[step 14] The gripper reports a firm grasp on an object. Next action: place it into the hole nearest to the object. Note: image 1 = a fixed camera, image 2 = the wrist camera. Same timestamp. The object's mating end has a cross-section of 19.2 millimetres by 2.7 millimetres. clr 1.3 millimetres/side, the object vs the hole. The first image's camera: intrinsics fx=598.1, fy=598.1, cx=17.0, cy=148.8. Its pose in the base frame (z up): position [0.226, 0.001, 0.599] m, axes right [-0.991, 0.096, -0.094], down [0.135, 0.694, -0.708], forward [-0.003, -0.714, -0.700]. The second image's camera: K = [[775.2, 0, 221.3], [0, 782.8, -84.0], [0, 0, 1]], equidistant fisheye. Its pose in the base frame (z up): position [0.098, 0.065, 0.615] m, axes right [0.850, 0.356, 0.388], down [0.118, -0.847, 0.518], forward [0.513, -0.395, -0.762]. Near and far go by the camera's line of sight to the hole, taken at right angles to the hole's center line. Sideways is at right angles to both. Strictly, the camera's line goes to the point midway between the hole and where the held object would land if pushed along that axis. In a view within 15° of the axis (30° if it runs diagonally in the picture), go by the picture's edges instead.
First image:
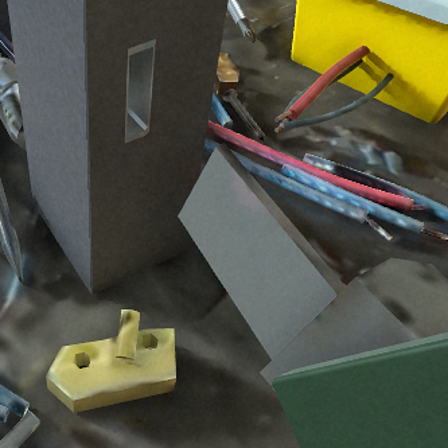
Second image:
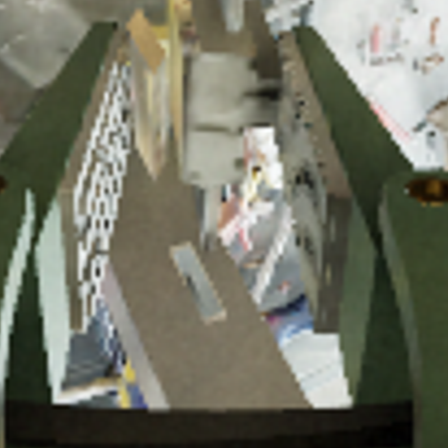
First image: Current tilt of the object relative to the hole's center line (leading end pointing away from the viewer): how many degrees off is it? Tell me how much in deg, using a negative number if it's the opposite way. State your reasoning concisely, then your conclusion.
If it were straight, the object would be seen about 60° from end-on
It's seen about 64° from end-on
Its tail end leans 64 - 60 = 4° away from the viewer, so its leading end points toward the viewer
Final answer: -4
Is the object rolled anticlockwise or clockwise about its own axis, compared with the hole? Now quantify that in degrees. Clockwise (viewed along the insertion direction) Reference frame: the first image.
clockwise, 14 degrees
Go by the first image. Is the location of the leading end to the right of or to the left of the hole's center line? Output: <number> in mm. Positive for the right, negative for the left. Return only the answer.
-3.2
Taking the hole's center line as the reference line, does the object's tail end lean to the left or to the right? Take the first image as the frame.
left
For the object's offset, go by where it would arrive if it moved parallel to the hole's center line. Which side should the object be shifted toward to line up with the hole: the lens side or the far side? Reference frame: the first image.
the lens side
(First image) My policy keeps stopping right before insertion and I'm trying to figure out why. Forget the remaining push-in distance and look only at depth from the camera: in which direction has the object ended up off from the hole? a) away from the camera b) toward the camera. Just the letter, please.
a
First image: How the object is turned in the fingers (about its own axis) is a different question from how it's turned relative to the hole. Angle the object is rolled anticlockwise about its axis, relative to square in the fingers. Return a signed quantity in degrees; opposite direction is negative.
9
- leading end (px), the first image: [198, 180]
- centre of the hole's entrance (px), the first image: [139, 94]
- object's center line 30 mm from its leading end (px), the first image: [312, 323]
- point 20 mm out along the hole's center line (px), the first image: [199, 155]
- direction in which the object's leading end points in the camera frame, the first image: [-0.39, -0.69, 0.61]
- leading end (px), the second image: [203, 223]
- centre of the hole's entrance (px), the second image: [196, 282]
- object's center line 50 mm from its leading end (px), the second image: [213, 61]
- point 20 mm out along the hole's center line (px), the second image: [200, 241]
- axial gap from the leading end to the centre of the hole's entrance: 22.8 mm
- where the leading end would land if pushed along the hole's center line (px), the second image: [199, 271]
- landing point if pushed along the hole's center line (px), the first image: [130, 108]
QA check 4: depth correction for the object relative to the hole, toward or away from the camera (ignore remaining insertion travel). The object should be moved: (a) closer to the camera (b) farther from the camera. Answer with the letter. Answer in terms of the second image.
a
